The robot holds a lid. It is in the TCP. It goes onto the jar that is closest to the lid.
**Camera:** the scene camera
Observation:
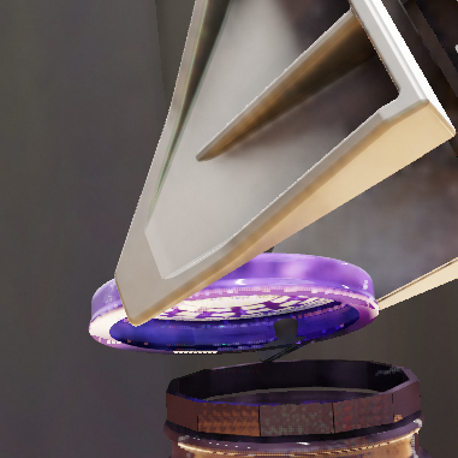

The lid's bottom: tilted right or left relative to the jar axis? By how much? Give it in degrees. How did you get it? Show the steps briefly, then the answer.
Bottom at (234, 326)
10 mm back along its center line: (231, 283)
If it were straight, that would be at (232, 281)
The difference has a component of 1.0 px left
At about 4.26 px/mm, that's 1.0 / 4.26 = 0.2 mm
Its rear end leans asin(0.2 / 10) = 1° that way, so its bottom points right
Answer: Right, 1°

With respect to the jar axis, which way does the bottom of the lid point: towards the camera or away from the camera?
Towards

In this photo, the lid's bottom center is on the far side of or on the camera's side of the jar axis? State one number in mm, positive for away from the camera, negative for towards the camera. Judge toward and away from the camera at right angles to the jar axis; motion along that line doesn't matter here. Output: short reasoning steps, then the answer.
Bottom at (234, 326), jar at (290, 379)
Gap along the axis ≈ 14.1 mm
Pushed straight on, it lands at (237, 389)
Its miss has a component of 7.4 px towards the camera
Scale that way ≈ 0.76 px/mm
Offset = 7.4 / 0.76 = 9.7 mm
Answer: -9.7

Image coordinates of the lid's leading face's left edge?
(90, 336)

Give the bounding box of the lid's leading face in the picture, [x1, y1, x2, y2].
[88, 289, 379, 355]

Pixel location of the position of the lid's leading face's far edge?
(239, 353)

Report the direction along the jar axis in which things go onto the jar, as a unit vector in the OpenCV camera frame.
[0.05, 0.99, -0.15]
